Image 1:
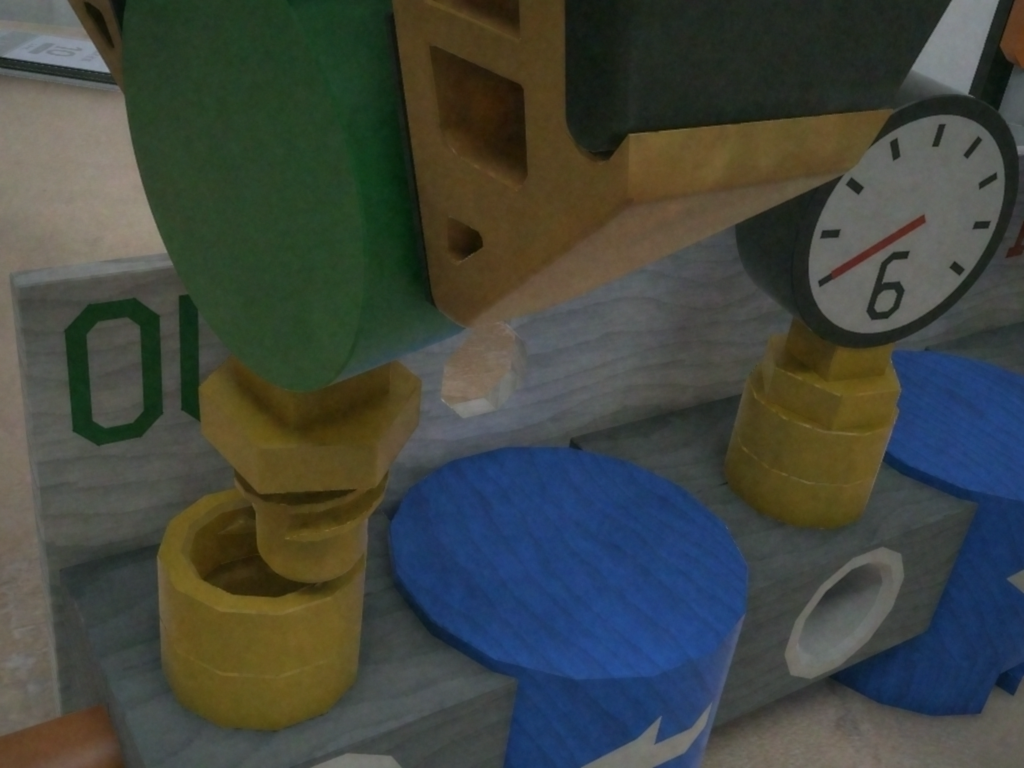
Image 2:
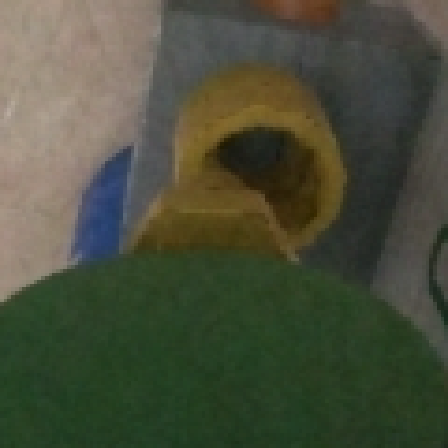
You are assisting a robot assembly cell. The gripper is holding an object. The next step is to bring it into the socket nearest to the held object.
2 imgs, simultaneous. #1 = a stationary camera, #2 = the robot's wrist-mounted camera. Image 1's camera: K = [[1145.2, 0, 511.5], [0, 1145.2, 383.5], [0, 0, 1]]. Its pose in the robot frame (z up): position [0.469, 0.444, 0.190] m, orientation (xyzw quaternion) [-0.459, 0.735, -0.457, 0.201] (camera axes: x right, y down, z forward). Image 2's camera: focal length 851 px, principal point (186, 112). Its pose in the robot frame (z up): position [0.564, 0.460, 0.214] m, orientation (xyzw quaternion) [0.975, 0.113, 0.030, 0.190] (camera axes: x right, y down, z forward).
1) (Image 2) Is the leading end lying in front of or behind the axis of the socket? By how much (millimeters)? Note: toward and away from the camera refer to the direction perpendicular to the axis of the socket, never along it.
behind, 0.5 mm
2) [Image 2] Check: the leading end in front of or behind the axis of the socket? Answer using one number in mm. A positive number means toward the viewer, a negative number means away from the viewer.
-0.5
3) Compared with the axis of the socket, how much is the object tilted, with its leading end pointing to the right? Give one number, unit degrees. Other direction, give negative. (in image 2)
+3
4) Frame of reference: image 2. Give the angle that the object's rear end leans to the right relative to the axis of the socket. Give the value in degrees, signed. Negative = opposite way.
-3
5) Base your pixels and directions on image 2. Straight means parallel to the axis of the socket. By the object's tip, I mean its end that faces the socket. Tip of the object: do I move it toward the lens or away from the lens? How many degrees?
Toward the lens, 6°
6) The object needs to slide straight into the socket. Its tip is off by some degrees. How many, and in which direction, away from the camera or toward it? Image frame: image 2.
6 degrees, away from the camera.
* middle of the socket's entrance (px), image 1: (265, 543)
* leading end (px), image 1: (312, 548)
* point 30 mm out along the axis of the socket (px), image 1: (269, 364)
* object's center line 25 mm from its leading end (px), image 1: (312, 407)
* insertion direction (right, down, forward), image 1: [-0.12, 0.86, 0.50]
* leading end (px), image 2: (212, 206)
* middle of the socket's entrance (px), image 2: (261, 185)
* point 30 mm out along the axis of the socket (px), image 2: (281, 283)
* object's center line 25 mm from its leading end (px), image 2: (208, 277)
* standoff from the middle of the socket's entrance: 3.9 mm
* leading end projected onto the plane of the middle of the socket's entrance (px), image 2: (211, 195)
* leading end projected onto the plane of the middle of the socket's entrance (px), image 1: (311, 570)
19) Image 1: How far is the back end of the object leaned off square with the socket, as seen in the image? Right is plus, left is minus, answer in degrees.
-2°
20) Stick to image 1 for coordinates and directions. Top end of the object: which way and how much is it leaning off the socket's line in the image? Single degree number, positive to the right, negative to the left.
-2°
